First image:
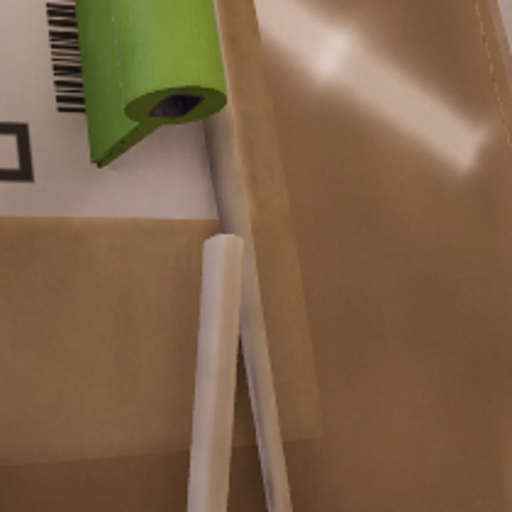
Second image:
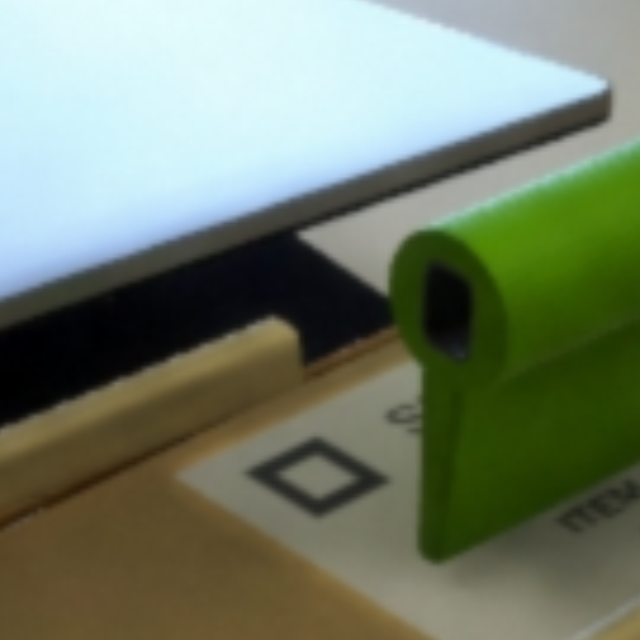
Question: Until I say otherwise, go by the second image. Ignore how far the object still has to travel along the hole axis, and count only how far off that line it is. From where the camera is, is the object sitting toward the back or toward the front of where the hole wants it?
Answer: front

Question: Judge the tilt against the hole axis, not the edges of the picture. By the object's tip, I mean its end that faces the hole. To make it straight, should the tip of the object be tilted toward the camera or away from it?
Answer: The tip should be tilted 10.1° away from the camera.

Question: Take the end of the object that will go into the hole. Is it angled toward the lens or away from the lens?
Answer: Toward the lens

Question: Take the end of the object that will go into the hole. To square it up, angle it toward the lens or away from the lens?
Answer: Away from the lens

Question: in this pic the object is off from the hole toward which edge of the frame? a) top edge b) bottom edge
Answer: a

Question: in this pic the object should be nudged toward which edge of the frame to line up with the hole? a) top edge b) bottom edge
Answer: b
